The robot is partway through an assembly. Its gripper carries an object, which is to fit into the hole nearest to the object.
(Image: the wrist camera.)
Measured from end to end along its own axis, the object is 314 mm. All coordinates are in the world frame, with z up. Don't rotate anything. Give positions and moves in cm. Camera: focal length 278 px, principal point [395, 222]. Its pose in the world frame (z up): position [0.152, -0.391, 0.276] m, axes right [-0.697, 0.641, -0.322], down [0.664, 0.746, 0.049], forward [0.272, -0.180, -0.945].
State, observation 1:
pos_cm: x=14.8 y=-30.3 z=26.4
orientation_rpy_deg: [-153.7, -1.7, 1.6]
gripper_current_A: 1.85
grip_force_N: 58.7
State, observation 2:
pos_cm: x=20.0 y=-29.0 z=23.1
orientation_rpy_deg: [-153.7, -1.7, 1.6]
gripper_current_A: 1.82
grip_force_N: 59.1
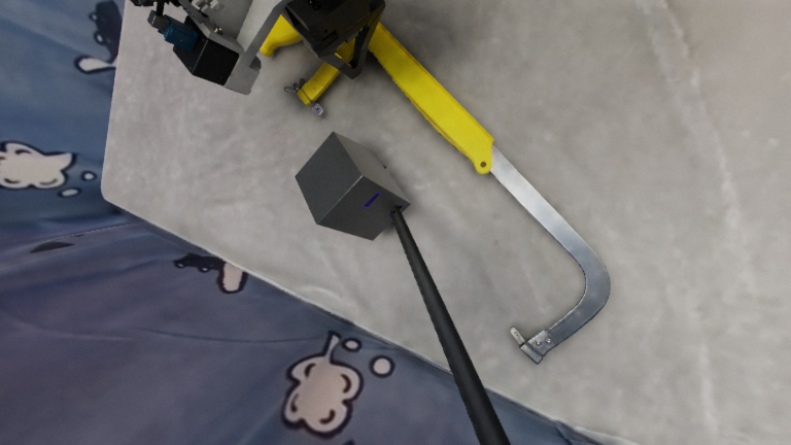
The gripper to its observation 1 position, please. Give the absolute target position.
x=14.8 y=-30.3 z=26.4
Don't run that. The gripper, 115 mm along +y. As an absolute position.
x=20.0 y=-17.5 z=23.1
